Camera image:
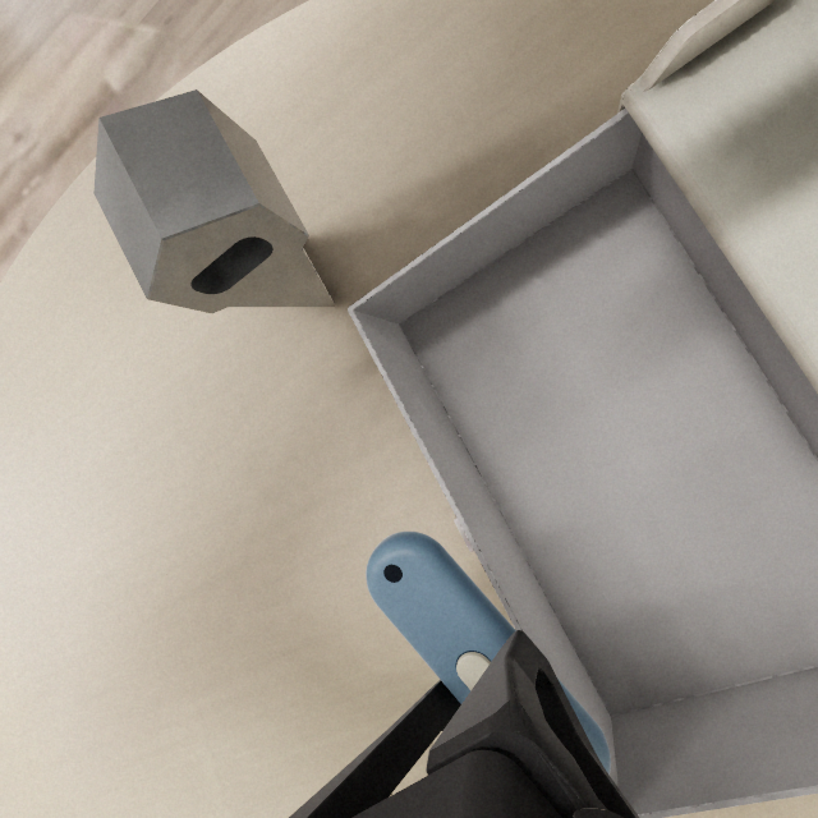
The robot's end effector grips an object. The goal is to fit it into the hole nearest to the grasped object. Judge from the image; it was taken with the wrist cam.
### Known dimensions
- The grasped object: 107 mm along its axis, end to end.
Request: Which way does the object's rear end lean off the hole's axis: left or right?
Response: Right

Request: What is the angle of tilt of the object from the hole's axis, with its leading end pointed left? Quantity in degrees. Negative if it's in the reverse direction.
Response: 12

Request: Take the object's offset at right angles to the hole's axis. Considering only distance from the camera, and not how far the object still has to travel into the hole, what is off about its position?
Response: It is too close to the camera

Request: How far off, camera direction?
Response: 14 mm too close to the camera.
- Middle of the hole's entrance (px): [232, 267]
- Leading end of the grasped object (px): [381, 542]
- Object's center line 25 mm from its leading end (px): [429, 598]
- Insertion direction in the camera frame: [-0.49, -0.87, 0.11]
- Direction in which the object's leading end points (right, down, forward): [-0.66, -0.75, 0.03]
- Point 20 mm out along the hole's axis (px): [255, 309]
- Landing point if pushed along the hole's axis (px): [224, 248]
